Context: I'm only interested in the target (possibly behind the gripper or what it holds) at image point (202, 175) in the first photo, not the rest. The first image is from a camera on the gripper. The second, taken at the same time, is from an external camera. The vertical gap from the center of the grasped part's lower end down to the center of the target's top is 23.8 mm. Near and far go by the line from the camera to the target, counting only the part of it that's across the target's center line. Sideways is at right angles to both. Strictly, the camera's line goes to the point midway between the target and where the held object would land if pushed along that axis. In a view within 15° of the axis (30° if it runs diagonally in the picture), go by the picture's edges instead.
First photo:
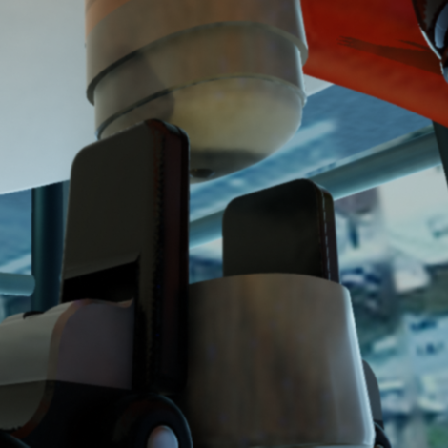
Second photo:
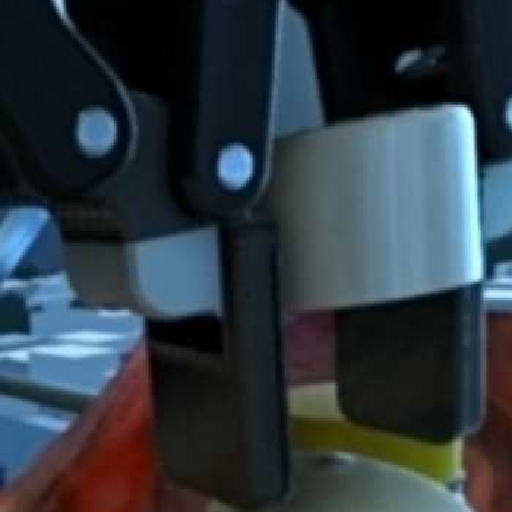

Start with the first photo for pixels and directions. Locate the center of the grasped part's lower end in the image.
(211, 314)

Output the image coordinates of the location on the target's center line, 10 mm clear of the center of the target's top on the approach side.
(207, 232)

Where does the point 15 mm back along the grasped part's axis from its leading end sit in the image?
(220, 419)

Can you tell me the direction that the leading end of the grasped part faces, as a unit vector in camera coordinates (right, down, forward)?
[-0.06, -0.86, 0.51]

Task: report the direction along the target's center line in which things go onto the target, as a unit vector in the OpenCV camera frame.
[-0.07, -0.90, 0.43]

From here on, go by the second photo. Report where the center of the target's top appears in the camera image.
(334, 457)

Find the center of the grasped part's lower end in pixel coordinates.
(308, 294)

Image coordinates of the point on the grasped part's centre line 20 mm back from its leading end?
(294, 147)

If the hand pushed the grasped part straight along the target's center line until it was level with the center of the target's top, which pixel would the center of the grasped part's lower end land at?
(307, 458)

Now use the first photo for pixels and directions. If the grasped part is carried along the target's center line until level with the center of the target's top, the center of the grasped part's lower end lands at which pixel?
(198, 169)

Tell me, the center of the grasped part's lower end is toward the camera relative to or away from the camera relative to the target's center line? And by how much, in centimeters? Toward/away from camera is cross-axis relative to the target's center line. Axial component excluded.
toward, 0.37 cm

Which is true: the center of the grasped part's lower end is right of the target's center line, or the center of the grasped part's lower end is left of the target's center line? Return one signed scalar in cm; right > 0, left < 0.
-0.06

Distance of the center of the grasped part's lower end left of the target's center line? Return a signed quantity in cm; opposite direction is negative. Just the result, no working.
0.06

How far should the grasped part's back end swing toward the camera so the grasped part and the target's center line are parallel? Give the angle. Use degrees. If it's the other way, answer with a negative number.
-5.3

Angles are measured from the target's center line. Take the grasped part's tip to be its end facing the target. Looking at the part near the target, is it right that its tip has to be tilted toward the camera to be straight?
Yes

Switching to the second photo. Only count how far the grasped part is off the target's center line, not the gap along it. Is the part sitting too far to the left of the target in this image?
Yes

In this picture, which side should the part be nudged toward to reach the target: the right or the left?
It should be nudged toward the right.

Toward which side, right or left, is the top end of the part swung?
left

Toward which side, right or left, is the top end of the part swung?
left
